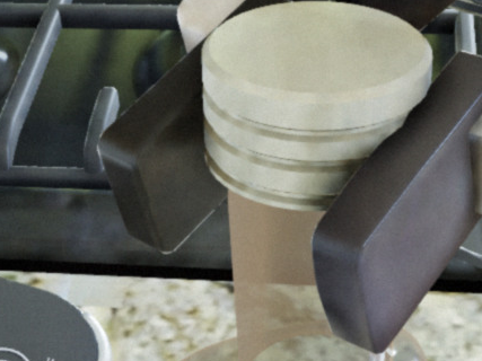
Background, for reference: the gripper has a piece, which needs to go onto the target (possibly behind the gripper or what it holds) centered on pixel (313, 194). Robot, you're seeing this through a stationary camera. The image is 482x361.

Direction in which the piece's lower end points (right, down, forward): [0.02, 0.88, 0.48]
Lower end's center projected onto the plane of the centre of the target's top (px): (314, 191)
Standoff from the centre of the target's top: 7.3 mm
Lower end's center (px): (314, 152)
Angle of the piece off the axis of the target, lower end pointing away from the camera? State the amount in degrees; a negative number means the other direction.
-9
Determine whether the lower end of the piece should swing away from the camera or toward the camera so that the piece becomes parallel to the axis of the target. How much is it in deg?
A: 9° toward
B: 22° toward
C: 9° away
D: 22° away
C
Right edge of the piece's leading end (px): (425, 153)
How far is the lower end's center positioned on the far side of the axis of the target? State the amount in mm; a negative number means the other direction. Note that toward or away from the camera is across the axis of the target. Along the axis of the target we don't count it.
0.7
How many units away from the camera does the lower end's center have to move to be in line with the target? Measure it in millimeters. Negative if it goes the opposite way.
-0.7
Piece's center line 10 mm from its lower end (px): (315, 89)
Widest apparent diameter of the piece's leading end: 220 px
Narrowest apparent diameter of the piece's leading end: 111 px
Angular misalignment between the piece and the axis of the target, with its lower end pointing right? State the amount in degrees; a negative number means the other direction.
-1
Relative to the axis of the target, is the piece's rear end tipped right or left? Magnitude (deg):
Right, 1°
